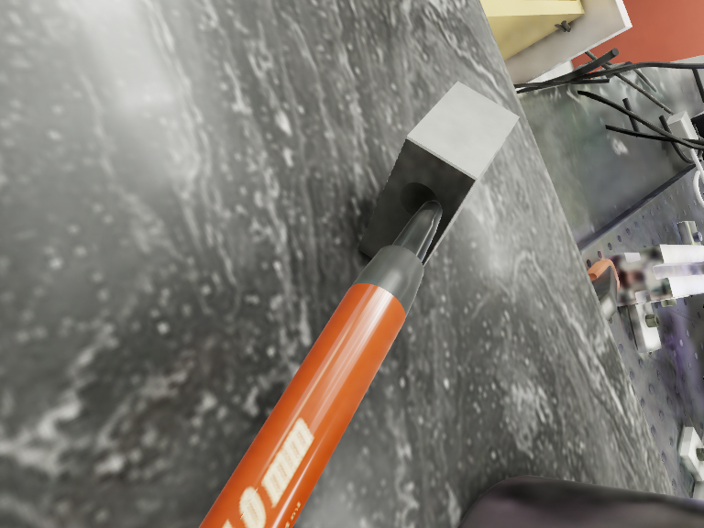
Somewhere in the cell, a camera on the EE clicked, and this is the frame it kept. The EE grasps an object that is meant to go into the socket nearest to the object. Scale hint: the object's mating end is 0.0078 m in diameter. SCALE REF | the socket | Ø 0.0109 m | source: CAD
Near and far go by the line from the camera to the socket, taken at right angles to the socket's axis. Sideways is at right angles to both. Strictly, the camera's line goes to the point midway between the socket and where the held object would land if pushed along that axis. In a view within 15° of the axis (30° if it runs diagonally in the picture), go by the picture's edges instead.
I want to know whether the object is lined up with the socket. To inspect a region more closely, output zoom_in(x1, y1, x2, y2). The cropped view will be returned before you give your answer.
zoom_in(380, 170, 500, 290)
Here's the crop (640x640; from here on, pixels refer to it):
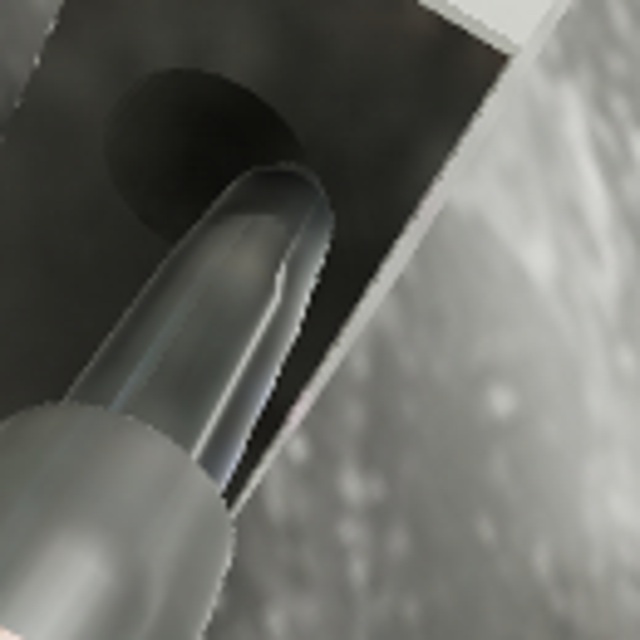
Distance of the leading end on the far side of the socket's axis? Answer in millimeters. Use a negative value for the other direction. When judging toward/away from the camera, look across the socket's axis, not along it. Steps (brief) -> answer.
Leading end at [299, 180], socket at [206, 167]
Gap along the axis ≈ 0.1 mm
Pushed straight in, it lands at [299, 179]
Its miss has a component of 45.8 px towards the camera
Scale that way ≈ 16.02 px/mm
Offset = 45.8 / 16.02 = 2.9 mm
Answer: -2.9
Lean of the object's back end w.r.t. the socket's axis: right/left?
Right
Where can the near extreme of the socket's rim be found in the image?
[259, 96]
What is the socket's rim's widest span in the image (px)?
228 px
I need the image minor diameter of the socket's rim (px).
171 px
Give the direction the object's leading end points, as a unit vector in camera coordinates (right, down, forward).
[0.44, -0.66, 0.61]
